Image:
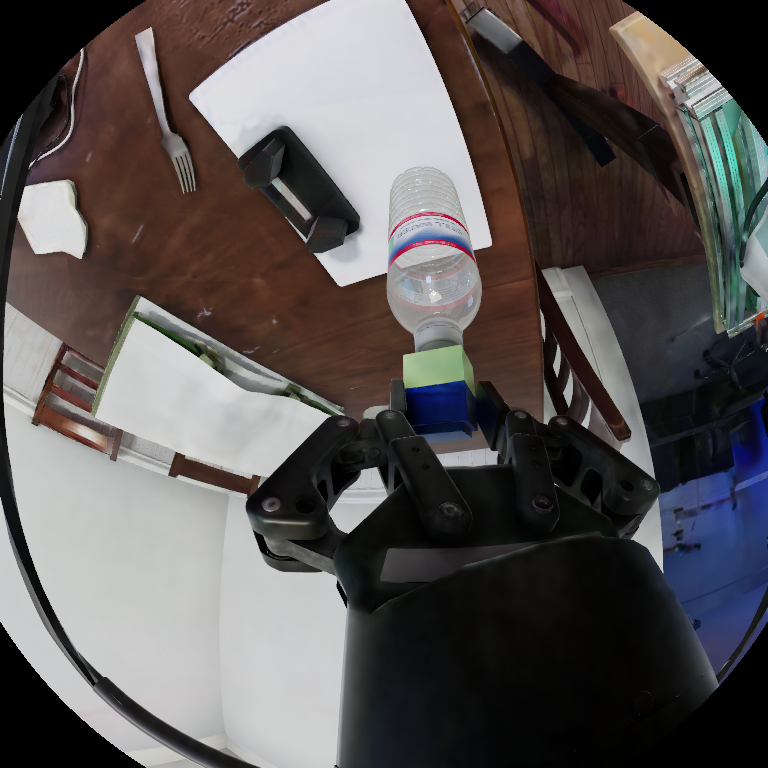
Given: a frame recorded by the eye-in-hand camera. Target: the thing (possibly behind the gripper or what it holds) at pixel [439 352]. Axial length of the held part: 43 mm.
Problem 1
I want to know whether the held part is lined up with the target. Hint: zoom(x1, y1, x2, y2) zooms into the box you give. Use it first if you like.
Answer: zoom(360, 320, 520, 480)
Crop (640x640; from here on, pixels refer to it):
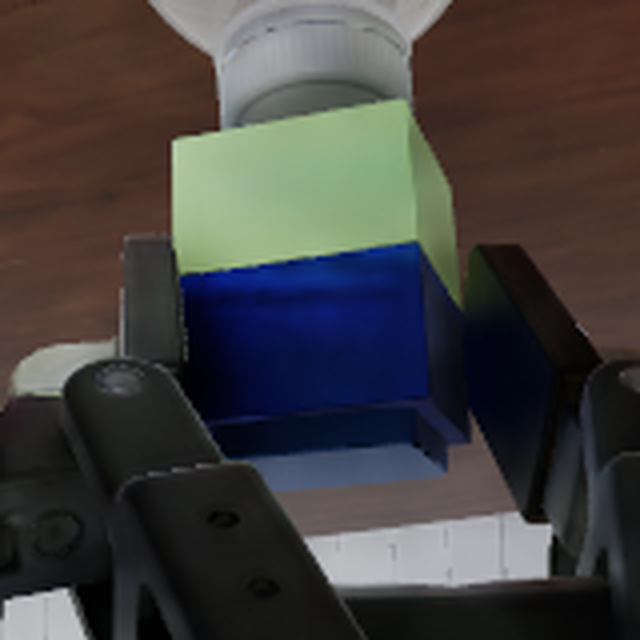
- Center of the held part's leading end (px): (319, 164)
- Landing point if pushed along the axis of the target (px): (317, 131)
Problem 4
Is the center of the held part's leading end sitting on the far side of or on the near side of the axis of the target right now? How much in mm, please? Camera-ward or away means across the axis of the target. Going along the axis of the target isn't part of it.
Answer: Far side, 0.3 mm
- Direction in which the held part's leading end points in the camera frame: [0.01, -0.94, 0.34]
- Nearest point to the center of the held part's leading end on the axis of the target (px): (320, 163)
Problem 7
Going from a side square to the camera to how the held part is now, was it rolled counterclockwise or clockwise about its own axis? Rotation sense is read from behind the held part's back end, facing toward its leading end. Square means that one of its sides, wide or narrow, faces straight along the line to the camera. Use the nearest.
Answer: Counterclockwise
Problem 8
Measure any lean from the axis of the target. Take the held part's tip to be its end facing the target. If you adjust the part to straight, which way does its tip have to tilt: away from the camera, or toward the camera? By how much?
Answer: Away from the camera, 8 degrees
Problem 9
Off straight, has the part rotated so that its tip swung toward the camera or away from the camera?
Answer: Toward the camera
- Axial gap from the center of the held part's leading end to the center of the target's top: 5.6 mm
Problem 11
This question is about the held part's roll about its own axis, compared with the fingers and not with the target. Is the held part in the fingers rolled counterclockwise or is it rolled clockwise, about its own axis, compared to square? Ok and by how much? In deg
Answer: Counterclockwise, 26°
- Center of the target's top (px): (318, 129)
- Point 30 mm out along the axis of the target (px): (330, 322)
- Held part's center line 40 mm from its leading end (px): (333, 447)
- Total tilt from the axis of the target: 8°
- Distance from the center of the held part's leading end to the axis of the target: 0.4 mm
